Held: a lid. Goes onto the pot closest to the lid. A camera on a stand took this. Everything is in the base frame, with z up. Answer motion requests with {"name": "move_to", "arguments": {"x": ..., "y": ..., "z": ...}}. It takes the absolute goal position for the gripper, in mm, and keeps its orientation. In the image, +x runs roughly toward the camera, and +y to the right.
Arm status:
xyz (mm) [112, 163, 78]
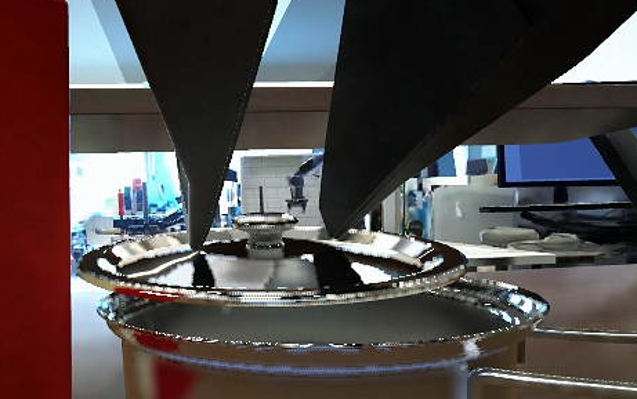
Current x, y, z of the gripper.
[112, 163, 78]

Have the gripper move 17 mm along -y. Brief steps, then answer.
Now at [112, 163, 78]
Move by [0, -17, 0]
x: 112 + 0 = 112
y: 163 - 17 = 146
z: 78 + 0 = 78
Final answer: {"name": "move_to", "arguments": {"x": 112, "y": 146, "z": 78}}
